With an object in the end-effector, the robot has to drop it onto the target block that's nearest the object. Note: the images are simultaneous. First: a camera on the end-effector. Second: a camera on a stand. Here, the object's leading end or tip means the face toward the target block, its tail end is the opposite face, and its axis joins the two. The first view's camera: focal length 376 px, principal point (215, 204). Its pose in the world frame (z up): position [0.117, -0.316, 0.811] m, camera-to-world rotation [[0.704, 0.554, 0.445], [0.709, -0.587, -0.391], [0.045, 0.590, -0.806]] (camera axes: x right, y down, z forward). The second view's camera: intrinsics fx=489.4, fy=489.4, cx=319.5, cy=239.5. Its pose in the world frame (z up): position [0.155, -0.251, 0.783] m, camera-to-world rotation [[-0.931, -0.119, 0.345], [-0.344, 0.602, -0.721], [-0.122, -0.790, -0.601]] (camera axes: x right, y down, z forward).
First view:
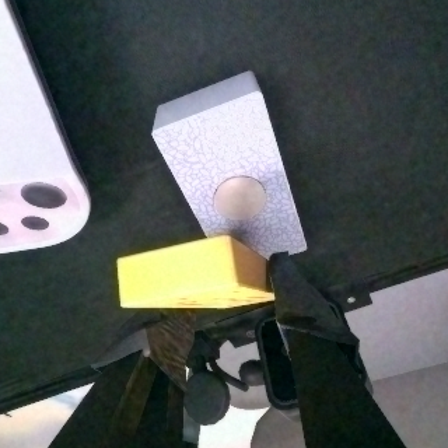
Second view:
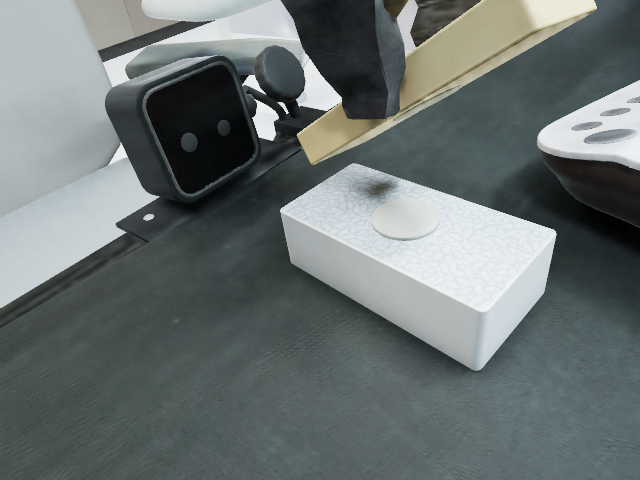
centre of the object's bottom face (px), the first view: (222, 264)
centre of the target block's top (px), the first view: (240, 199)
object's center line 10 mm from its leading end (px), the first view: (228, 298)
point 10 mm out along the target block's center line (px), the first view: (243, 217)
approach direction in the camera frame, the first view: [-0.04, -0.59, 0.81]
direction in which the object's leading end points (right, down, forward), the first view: [-0.15, -0.94, 0.31]
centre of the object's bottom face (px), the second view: (427, 104)
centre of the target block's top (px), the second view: (405, 216)
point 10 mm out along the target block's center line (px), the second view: (404, 186)
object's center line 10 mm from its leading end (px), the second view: (410, 67)
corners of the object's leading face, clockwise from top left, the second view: (310, 168), (543, 31), (601, 10), (367, 142)
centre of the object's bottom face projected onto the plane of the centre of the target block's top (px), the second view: (426, 205)
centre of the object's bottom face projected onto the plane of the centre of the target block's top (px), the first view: (217, 203)
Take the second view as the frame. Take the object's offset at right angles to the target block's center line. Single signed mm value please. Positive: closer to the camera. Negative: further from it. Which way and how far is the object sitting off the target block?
-5
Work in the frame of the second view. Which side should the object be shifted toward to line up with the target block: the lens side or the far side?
the lens side
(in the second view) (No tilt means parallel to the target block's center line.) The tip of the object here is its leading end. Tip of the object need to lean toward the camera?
No
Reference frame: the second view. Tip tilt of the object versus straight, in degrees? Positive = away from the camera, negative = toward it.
-27°
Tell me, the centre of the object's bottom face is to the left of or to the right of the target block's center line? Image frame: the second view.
right
